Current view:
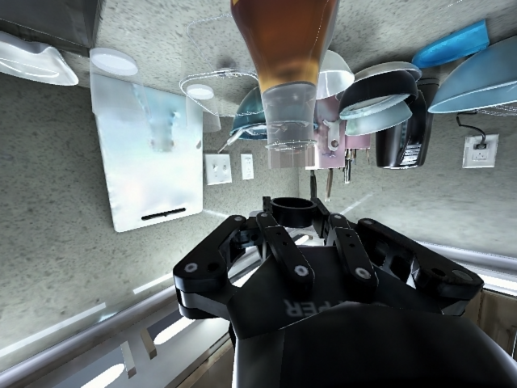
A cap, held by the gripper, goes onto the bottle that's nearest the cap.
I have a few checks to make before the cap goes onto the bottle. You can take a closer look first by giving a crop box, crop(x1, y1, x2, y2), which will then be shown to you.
crop(230, 150, 330, 250)
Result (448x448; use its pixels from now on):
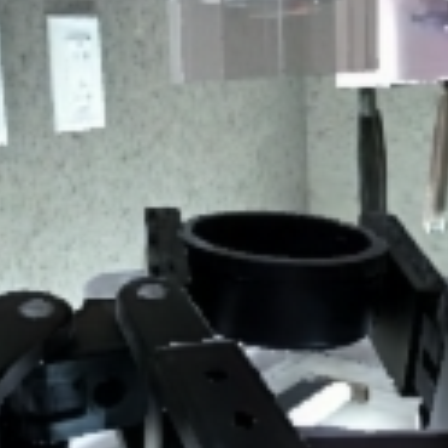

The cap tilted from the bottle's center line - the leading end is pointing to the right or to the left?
right

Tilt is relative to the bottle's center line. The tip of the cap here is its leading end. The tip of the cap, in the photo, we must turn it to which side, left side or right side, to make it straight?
left

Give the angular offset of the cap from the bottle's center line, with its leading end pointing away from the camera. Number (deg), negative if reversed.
-2

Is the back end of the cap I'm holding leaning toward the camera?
No.

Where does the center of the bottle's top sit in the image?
(273, 77)

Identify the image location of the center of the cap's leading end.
(280, 233)

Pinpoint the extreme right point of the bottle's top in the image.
(378, 70)

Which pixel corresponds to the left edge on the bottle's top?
(173, 83)

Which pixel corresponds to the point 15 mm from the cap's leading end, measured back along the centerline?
(275, 304)

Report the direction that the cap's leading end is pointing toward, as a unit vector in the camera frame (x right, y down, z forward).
[0.02, -0.98, -0.21]

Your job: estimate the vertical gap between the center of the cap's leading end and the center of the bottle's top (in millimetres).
31 mm

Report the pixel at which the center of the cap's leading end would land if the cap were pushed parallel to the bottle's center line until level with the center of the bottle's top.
(275, 76)

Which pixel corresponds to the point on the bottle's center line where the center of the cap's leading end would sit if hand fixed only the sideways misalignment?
(279, 249)
